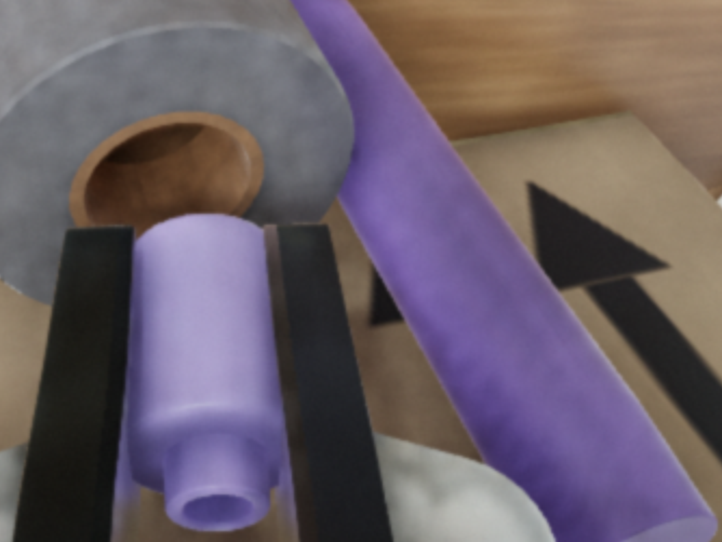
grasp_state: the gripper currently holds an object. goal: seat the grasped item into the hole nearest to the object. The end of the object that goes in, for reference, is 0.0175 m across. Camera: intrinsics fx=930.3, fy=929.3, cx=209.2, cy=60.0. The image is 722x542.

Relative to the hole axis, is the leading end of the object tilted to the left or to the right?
right

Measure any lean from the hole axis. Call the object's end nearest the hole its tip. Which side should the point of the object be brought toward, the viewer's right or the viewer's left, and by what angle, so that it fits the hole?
The viewer's left, 14°
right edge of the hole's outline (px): [249, 159]
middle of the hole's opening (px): [169, 188]
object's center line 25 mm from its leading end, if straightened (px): [281, 483]
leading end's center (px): [204, 258]
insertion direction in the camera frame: [-0.27, -0.60, 0.76]
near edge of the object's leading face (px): [188, 210]

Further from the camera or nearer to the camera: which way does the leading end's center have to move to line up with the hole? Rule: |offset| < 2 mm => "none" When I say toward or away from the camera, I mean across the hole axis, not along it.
further
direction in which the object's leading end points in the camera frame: [-0.03, -0.67, 0.74]
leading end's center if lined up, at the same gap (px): [203, 292]
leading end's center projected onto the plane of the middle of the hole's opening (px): [168, 154]
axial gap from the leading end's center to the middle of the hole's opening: 16.2 mm
